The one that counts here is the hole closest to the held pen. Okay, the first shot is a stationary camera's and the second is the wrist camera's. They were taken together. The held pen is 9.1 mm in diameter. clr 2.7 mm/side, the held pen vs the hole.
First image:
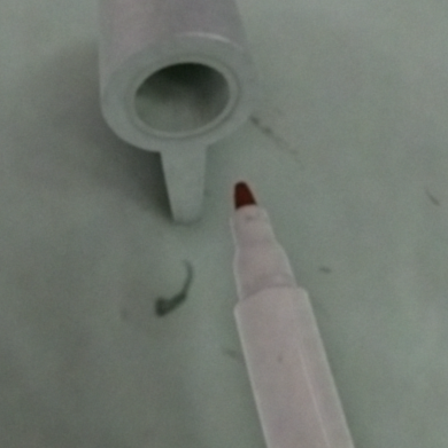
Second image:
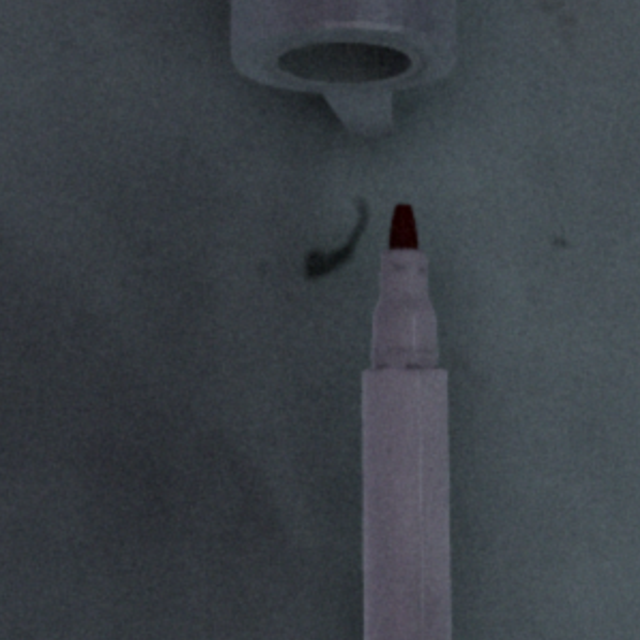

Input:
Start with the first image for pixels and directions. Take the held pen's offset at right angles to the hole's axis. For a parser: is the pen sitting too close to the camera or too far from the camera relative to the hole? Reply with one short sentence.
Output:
It is too far from the camera.
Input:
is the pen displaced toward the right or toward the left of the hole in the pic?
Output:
toward the right
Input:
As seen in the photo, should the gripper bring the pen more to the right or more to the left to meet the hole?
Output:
It should bring it more to the left.
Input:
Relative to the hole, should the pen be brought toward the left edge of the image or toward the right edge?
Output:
It should be brought toward the left edge.
